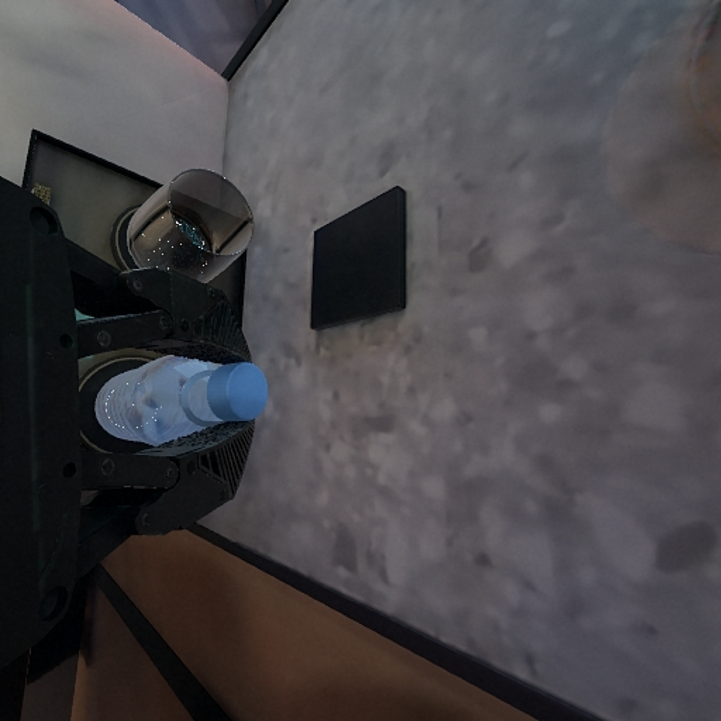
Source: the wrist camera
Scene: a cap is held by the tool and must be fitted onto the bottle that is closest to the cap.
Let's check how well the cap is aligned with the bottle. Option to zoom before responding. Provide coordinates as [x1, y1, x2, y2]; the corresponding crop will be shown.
[150, 320, 300, 470]
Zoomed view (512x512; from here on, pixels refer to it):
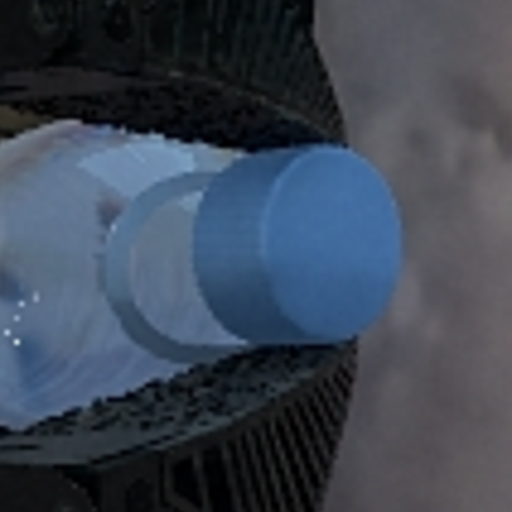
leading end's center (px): (271, 248)
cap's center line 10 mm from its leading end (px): (319, 244)
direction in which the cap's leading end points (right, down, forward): [-0.89, 0.10, 0.44]
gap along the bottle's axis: 7.0 mm
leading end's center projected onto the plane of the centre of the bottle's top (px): (250, 250)
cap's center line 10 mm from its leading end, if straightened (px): (302, 244)

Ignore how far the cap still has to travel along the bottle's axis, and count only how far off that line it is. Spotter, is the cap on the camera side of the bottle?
No

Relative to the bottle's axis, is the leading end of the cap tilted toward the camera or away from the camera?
toward

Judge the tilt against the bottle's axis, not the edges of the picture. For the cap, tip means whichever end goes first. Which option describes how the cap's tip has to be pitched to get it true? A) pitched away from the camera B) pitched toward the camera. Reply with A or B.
A
